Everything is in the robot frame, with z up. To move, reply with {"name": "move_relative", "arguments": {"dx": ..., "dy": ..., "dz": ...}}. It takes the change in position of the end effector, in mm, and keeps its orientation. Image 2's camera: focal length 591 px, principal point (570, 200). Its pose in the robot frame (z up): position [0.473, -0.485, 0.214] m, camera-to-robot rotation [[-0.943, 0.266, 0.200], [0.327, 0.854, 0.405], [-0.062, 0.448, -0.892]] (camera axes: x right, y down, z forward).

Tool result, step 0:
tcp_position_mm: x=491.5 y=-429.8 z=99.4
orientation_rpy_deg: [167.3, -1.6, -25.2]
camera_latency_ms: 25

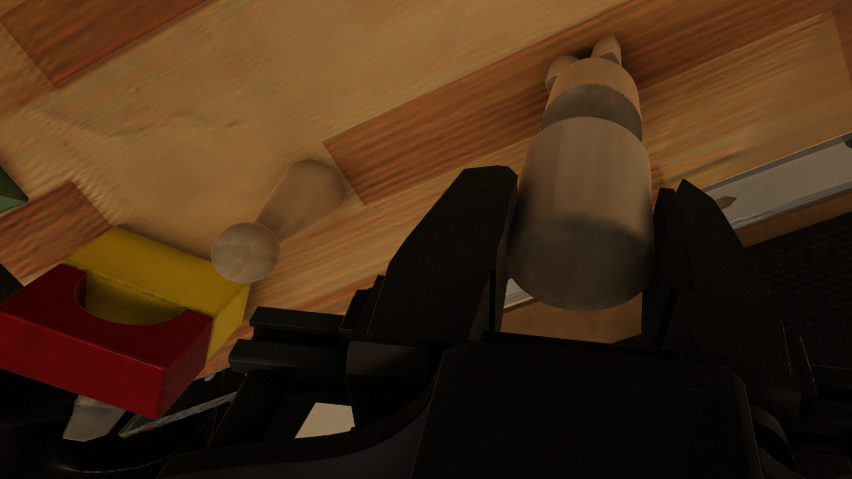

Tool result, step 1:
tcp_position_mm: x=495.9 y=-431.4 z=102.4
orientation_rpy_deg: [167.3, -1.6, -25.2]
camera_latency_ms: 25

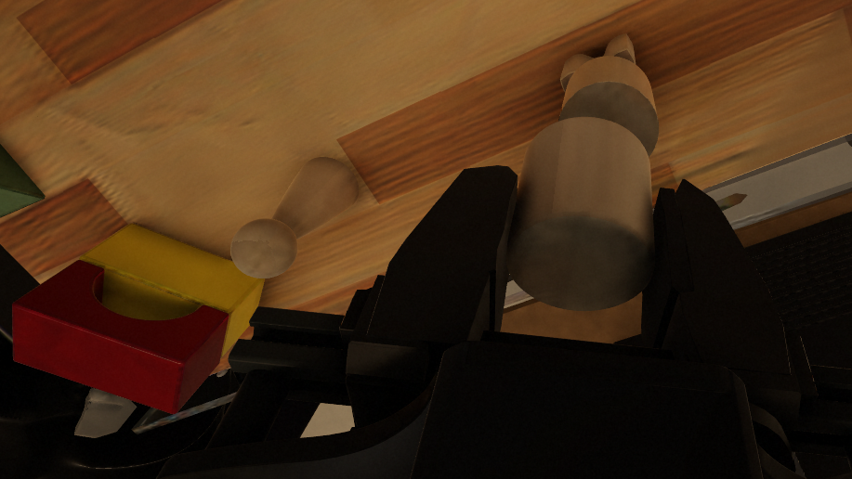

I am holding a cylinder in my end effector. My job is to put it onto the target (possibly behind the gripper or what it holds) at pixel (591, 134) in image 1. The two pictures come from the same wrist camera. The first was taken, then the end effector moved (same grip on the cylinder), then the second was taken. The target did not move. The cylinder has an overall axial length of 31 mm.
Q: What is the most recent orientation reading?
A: [167.3, -1.6, -25.2]
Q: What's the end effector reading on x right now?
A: 495.9 mm
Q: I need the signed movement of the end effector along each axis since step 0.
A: x=4.4 y=-1.6 z=3.0
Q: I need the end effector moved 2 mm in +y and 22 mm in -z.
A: {"name": "move_relative", "arguments": {"dx": 0.0, "dy": 2.0, "dz": -22.0}}
